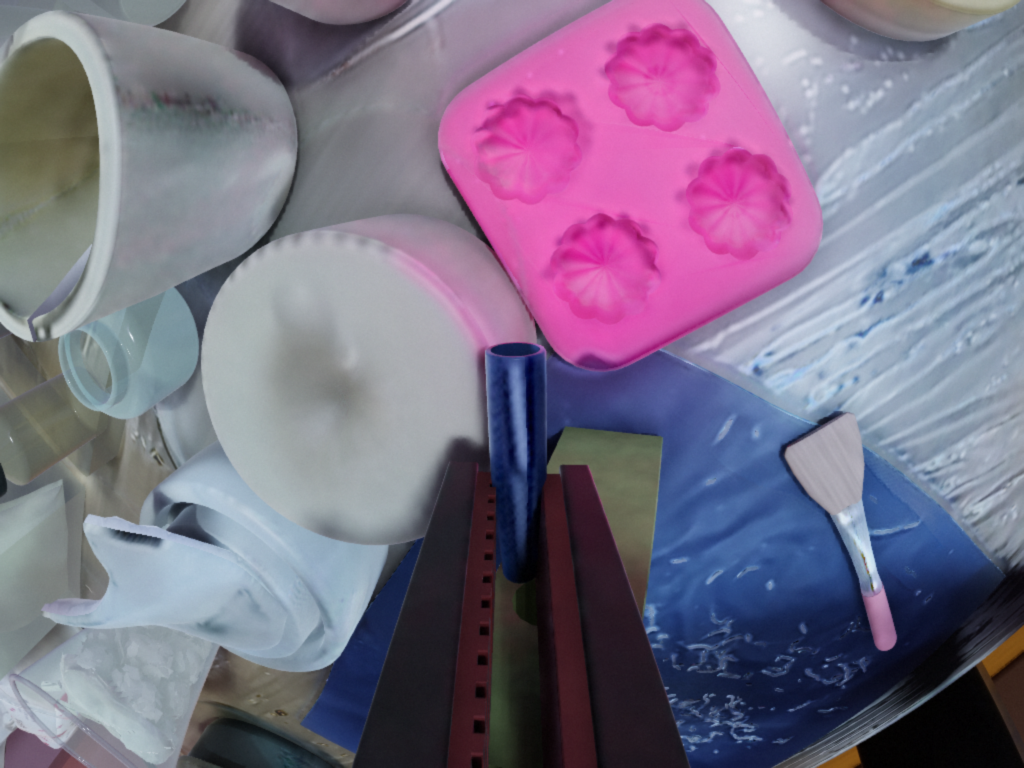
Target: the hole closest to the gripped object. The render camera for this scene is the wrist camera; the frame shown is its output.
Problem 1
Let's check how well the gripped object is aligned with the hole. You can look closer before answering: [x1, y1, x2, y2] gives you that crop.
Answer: [350, 420, 650, 720]
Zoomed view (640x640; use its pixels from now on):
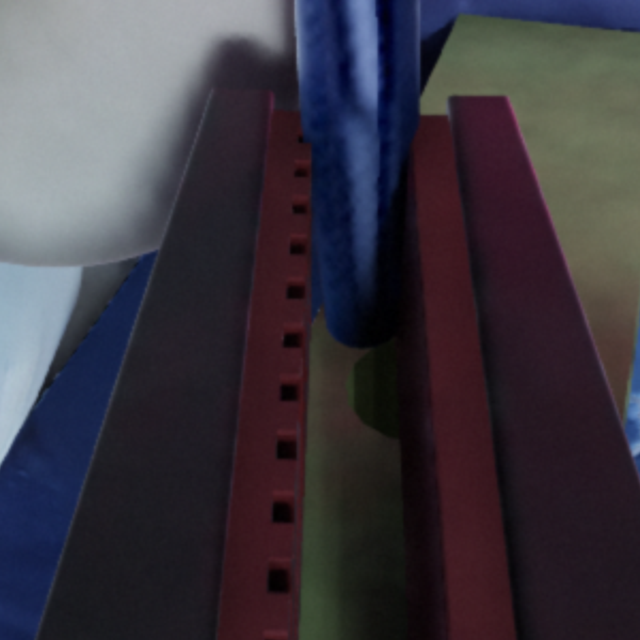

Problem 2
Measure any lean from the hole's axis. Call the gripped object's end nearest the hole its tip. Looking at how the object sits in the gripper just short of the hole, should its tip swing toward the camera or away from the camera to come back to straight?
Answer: Its tip should swing 3° away from the camera.

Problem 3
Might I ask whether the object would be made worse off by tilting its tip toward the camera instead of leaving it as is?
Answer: Yes

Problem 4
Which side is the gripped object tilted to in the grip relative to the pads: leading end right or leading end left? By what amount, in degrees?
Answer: 3° right

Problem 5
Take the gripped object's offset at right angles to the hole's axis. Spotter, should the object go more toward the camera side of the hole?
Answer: No

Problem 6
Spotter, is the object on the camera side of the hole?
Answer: Yes

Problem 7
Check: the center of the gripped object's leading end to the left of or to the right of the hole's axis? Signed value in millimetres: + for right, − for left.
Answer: -4.9

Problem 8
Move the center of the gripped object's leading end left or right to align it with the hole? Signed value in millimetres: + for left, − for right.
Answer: -4.9

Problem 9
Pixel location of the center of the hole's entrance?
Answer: [422, 387]

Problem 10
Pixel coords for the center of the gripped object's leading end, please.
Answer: [365, 332]

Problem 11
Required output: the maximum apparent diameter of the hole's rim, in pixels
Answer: 151

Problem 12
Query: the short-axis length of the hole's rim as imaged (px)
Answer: 105

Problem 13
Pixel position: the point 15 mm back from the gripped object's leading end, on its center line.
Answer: [361, 177]

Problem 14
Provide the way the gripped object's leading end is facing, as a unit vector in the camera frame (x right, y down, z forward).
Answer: [0.03, 0.94, 0.33]

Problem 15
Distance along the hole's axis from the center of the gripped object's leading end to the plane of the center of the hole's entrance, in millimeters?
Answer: 8.7 mm

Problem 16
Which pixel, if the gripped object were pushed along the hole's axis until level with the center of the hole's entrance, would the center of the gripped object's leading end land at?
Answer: [365, 405]
